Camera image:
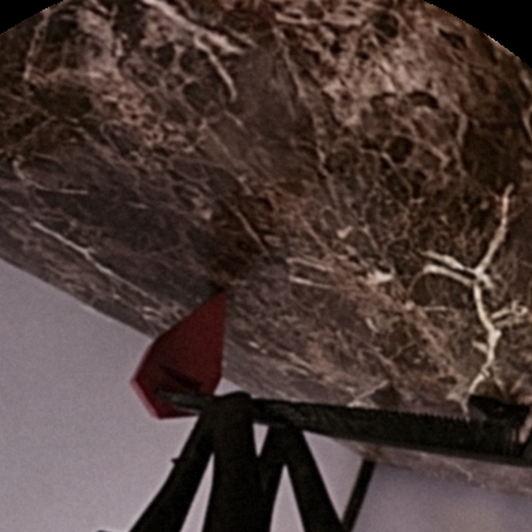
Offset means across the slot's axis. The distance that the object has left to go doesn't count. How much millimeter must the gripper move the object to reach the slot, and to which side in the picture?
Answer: 8.5 mm to the right
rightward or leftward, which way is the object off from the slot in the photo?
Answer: leftward
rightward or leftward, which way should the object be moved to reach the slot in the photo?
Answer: rightward
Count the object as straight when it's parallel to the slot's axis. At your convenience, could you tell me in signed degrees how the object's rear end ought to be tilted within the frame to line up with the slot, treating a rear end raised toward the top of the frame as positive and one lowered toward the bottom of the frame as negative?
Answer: +2°
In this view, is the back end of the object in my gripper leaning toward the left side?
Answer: No
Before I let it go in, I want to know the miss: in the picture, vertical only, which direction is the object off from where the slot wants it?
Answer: Down
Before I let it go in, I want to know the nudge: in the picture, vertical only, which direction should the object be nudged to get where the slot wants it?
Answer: Up
